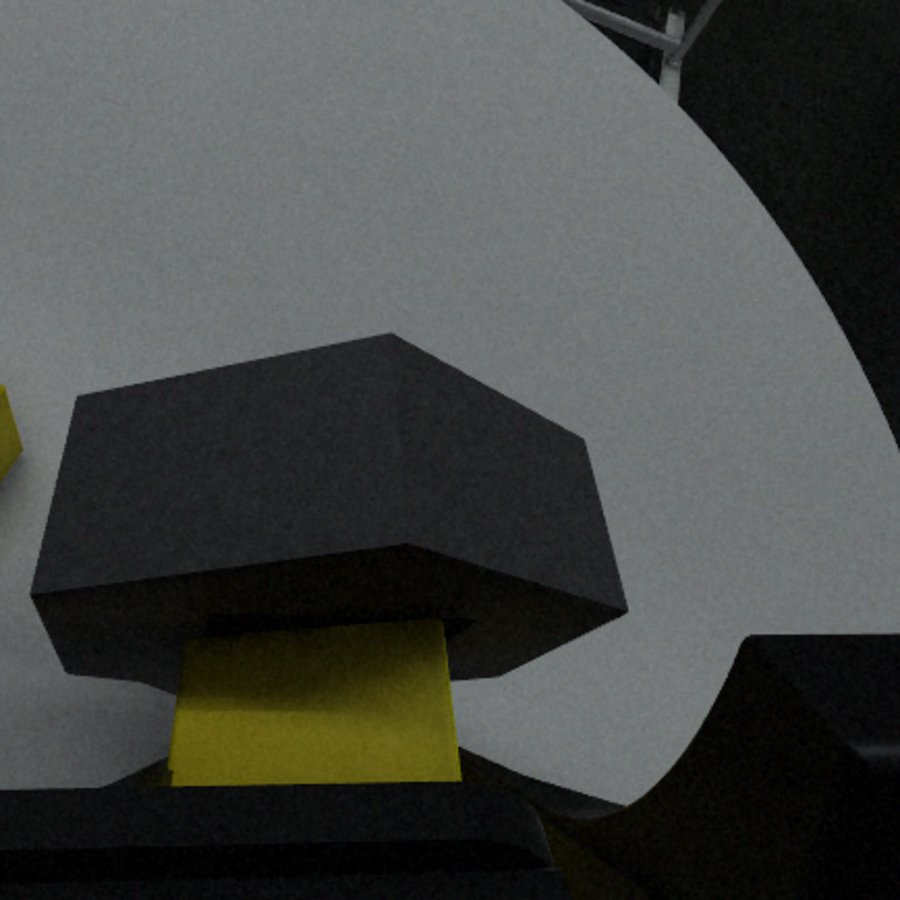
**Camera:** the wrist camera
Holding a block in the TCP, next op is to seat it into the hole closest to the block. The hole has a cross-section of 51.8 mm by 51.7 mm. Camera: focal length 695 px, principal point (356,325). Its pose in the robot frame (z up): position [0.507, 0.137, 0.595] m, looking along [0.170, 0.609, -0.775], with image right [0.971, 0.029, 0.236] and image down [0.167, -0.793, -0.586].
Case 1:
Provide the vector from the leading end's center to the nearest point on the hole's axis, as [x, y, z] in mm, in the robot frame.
[-1.0, -0.1, 0.4]

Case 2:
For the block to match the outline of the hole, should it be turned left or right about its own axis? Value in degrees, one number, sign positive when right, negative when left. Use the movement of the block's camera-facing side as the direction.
18

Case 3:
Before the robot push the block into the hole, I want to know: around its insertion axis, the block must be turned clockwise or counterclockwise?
Clockwise

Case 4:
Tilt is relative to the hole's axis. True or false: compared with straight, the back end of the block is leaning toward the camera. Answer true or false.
true

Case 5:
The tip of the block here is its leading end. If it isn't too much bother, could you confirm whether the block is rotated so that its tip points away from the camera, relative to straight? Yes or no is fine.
Yes

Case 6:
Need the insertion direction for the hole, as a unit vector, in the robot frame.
[-0.07, 1.00, 0.00]

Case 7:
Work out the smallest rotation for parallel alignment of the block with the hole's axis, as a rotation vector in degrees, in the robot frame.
[8, 1, 2]

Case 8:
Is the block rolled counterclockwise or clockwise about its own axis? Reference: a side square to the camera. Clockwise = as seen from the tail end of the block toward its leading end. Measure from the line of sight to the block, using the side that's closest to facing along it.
counterclockwise

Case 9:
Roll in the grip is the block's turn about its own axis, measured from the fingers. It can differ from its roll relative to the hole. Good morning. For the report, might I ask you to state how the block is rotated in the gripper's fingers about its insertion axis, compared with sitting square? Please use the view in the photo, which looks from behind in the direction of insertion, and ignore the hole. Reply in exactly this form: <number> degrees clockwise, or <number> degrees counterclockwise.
8 degrees counterclockwise

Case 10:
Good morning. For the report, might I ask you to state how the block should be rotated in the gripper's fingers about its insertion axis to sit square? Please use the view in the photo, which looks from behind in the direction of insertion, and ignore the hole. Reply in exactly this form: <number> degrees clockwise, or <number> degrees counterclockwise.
8 degrees clockwise

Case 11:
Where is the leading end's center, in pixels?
(326,669)

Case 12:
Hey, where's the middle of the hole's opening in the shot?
(322,647)

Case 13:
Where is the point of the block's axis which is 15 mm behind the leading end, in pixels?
(327,749)

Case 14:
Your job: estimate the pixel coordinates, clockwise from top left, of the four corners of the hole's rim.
(208,612), (478,619), (403,672), (193,670)

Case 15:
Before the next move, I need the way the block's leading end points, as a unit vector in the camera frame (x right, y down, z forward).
[-0.04, -0.71, 0.70]

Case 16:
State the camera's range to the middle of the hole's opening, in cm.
16.6 cm

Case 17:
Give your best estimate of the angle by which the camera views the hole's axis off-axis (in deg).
78 deg

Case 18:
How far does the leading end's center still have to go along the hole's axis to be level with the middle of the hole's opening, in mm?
4.1 mm

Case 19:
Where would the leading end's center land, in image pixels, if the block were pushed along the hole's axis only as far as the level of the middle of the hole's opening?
(326,648)
